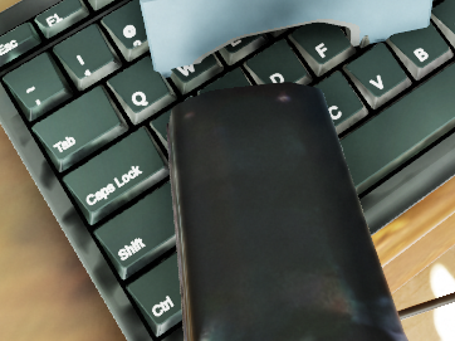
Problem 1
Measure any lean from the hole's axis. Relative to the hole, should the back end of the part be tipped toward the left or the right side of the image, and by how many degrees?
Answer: Toward the right side, 4.9 degrees
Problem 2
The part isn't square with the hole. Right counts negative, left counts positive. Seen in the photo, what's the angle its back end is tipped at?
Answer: 4.9°
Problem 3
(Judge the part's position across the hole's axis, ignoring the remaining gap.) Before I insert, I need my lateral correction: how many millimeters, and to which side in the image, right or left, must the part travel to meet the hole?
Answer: 14.5 mm, right
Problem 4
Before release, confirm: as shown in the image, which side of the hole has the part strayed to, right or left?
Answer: Left
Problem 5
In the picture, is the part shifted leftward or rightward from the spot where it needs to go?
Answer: It's shifted leftward.
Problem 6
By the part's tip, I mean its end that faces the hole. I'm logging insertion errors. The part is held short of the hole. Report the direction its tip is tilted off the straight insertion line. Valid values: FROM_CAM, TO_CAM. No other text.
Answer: FROM_CAM
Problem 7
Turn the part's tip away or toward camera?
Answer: toward
